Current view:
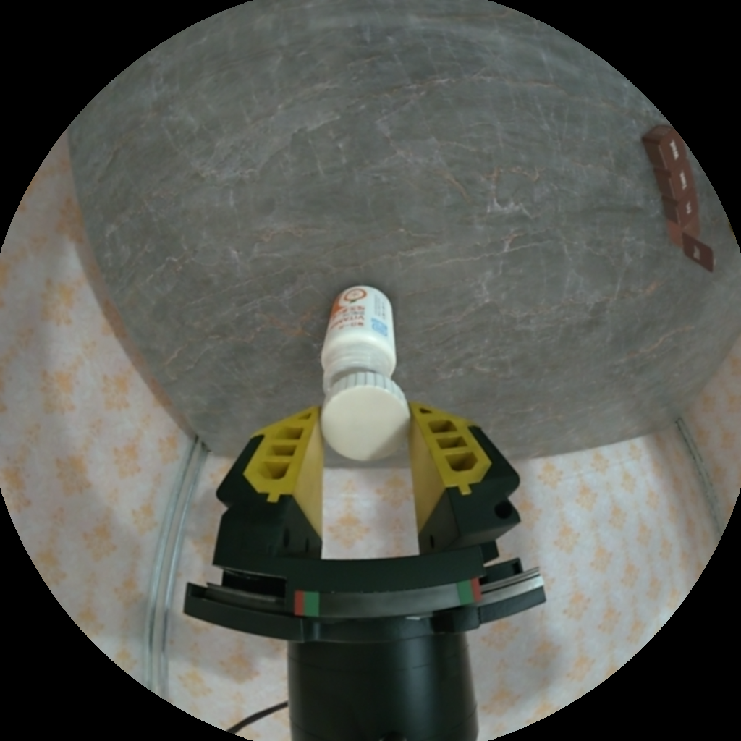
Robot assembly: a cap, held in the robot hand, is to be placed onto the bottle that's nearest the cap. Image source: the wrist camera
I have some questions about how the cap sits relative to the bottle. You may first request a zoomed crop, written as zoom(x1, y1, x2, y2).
zoom(300, 320, 470, 490)
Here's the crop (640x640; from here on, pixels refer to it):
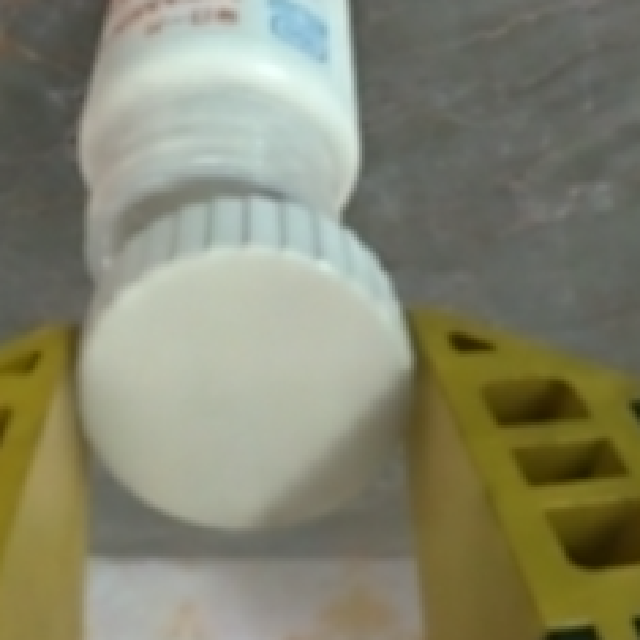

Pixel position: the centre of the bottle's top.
(210, 266)

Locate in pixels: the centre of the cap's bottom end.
(245, 342)

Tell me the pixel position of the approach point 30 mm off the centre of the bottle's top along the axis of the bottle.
(200, 451)

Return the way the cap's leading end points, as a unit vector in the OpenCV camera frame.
[-0.01, -0.36, 0.93]

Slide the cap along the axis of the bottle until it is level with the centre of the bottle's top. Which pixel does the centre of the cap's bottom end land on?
(246, 269)

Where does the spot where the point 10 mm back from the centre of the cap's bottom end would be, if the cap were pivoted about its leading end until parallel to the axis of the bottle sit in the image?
(243, 405)

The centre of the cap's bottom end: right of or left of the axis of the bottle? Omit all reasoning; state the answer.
Right

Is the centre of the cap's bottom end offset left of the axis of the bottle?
No

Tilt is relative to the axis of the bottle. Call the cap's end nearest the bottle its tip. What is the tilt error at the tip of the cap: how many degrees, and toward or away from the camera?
24° away from the camera

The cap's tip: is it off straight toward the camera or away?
Away, by 24°.

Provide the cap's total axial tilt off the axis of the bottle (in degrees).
24 degrees
